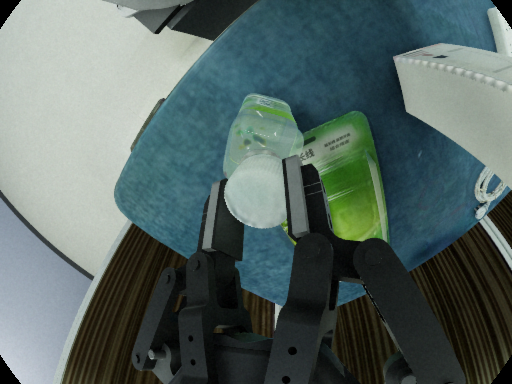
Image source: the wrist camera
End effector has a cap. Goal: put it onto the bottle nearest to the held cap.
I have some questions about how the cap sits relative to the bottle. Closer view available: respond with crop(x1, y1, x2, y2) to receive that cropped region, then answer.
crop(200, 80, 360, 240)
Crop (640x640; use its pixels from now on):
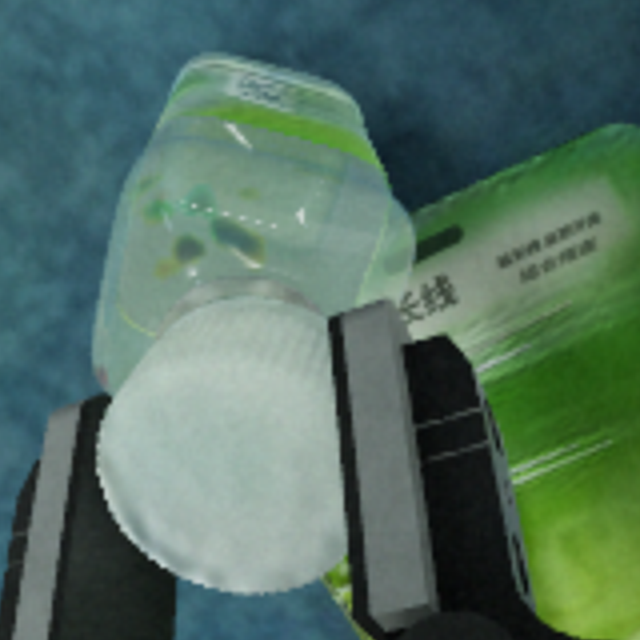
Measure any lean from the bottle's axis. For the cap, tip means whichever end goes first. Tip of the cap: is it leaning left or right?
Right.
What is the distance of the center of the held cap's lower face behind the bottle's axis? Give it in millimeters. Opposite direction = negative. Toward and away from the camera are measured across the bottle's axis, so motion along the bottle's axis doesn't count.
-13.4
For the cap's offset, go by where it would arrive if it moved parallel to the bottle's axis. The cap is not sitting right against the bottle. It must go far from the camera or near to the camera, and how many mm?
Far from the camera, by 13.4 mm.
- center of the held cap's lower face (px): [259, 414]
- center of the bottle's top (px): [244, 362]
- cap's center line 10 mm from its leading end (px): [242, 453]
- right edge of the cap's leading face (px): [384, 430]
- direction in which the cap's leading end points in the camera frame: [0.23, -0.50, 0.84]
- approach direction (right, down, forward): [0.04, -0.59, 0.81]
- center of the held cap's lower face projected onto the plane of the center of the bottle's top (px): [260, 292]
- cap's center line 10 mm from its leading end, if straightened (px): [258, 461]
